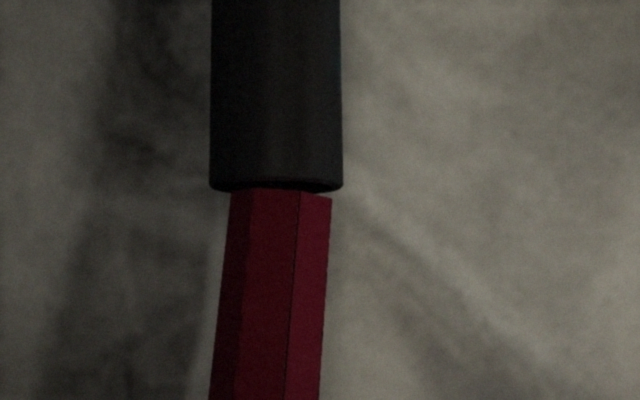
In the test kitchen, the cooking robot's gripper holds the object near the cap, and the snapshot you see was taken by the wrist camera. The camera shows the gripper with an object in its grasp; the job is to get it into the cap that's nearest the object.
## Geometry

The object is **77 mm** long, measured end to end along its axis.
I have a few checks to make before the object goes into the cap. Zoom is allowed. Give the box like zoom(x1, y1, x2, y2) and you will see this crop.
zoom(90, 50, 440, 400)
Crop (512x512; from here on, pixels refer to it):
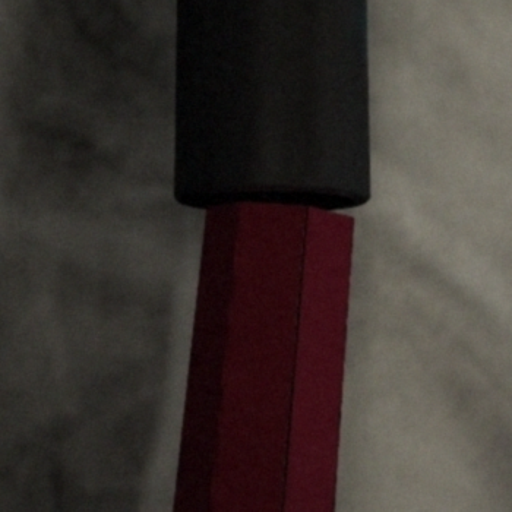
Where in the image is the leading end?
[283, 217]
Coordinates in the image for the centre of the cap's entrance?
[274, 202]
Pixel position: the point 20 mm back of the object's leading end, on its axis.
[260, 468]
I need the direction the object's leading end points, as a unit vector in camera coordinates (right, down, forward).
[0.07, -0.98, 0.17]
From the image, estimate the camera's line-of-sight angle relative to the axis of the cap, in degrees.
83°
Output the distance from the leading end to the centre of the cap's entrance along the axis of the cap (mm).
1.5 mm
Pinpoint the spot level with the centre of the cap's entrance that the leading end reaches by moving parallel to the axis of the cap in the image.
[283, 199]
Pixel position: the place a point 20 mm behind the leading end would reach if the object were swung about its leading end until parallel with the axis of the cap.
[283, 463]
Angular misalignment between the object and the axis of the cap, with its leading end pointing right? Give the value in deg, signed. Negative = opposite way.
5
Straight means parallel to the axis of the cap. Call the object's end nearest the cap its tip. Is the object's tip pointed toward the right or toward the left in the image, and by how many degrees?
Toward the right, 5°
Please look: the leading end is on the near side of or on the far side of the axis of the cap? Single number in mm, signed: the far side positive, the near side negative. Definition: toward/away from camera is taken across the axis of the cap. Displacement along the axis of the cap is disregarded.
-2.0
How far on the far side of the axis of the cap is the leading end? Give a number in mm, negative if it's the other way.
-2.0
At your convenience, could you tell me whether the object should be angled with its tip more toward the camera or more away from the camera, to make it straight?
Toward
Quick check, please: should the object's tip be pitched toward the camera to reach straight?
Yes
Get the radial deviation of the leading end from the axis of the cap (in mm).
2.1 mm
